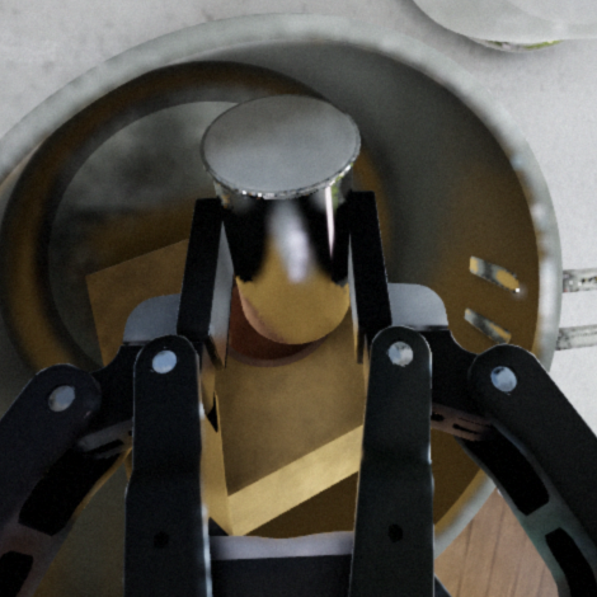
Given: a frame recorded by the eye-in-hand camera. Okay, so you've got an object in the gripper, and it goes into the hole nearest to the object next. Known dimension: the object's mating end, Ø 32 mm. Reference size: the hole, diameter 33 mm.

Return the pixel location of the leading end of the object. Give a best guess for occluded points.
[296, 297]
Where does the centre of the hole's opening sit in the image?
[273, 311]
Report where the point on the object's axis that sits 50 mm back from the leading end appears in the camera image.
[283, 172]
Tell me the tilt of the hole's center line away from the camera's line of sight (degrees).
38°
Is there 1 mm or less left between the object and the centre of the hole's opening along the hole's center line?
No
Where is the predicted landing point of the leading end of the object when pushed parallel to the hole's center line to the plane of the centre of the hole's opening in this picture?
[297, 307]
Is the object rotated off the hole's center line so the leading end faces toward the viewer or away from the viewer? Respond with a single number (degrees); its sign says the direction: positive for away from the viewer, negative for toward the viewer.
4
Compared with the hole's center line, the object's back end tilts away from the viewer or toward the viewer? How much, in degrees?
Toward, 4°
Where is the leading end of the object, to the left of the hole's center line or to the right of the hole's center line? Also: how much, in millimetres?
Right, 7.4 mm
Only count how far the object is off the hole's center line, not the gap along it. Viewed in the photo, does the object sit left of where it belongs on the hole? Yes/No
No
